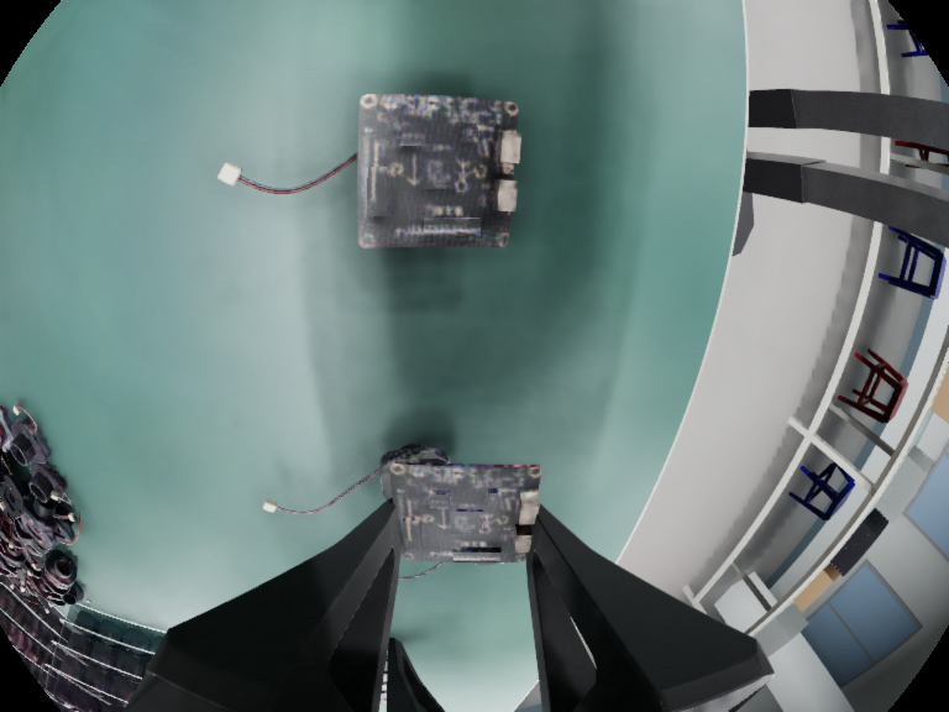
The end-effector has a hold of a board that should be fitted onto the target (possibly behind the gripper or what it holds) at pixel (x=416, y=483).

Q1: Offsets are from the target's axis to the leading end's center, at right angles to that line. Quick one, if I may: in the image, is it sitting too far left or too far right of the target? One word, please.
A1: right

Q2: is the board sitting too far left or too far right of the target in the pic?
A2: too far right

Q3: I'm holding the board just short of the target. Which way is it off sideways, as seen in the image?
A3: Right.

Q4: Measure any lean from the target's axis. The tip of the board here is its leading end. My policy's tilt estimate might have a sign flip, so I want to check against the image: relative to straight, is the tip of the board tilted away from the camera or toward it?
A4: The tip is tilted away from the camera.

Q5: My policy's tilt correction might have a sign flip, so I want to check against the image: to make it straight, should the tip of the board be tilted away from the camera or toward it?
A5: The tip should be tilted toward the camera.

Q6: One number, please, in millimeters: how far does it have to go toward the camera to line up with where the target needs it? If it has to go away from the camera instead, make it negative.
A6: -12.4 mm

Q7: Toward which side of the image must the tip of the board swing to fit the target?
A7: Left
